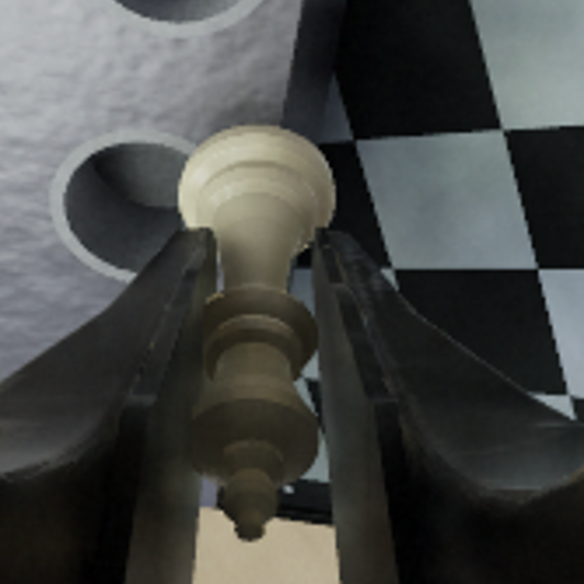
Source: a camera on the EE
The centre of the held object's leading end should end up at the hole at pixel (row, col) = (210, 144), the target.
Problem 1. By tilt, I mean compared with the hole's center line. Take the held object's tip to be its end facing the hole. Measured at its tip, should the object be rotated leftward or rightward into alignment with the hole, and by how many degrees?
Rightward, 2°

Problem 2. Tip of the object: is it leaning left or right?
Left.

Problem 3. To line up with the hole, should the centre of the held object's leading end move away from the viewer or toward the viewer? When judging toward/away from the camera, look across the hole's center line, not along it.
away

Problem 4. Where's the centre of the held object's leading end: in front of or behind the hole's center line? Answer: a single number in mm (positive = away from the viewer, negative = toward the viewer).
-11.5

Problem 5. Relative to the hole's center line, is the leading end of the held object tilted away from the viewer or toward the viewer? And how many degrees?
toward, 1°

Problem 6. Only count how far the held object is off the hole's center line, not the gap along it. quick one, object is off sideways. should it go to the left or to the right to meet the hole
to the left

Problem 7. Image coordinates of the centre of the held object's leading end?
(257, 187)

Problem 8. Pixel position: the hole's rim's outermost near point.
(153, 142)

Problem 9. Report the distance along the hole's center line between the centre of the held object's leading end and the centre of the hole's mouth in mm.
3.9 mm

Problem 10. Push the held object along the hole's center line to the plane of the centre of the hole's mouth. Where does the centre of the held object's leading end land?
(258, 173)

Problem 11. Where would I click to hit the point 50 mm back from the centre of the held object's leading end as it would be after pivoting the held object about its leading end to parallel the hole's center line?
(238, 439)
